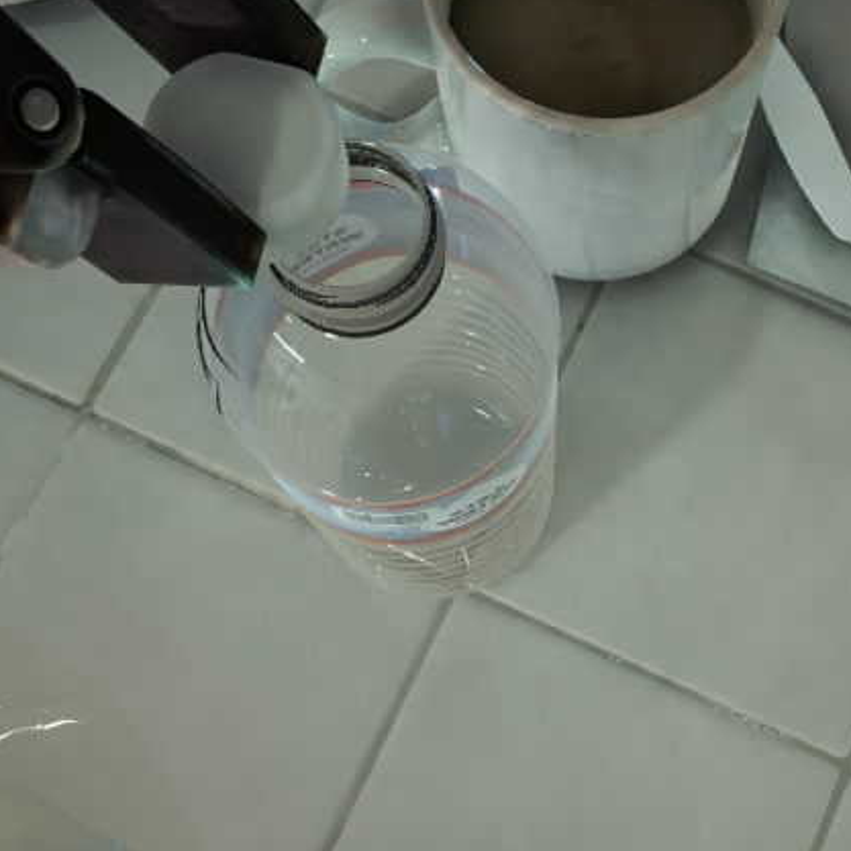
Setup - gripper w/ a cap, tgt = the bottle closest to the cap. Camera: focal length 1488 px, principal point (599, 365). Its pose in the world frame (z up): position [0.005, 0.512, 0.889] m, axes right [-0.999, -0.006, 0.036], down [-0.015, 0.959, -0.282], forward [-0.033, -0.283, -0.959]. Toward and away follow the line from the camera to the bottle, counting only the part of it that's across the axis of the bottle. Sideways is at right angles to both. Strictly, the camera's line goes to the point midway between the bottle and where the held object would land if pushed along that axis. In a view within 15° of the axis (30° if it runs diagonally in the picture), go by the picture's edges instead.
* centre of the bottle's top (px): (344, 212)
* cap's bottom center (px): (252, 176)

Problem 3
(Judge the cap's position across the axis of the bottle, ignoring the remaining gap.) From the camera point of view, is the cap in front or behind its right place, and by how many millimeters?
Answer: Behind, 5.1 mm

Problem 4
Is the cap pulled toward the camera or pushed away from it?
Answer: pushed

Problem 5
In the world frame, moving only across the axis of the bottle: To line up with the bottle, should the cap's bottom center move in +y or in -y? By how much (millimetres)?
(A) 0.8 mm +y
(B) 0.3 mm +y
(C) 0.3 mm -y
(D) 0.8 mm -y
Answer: A

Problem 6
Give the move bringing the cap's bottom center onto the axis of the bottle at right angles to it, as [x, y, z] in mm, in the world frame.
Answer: [-11.0, 0.8, 0.0]

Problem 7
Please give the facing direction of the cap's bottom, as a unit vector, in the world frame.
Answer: [0.06, 0.01, -1.00]
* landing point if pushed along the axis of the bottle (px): (266, 206)
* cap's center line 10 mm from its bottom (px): (243, 144)

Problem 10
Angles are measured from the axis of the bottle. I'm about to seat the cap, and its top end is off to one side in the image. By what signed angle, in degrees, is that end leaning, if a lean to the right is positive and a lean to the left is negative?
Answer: 3.6°

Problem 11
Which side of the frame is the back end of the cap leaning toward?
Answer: Right
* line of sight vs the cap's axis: 24.9°
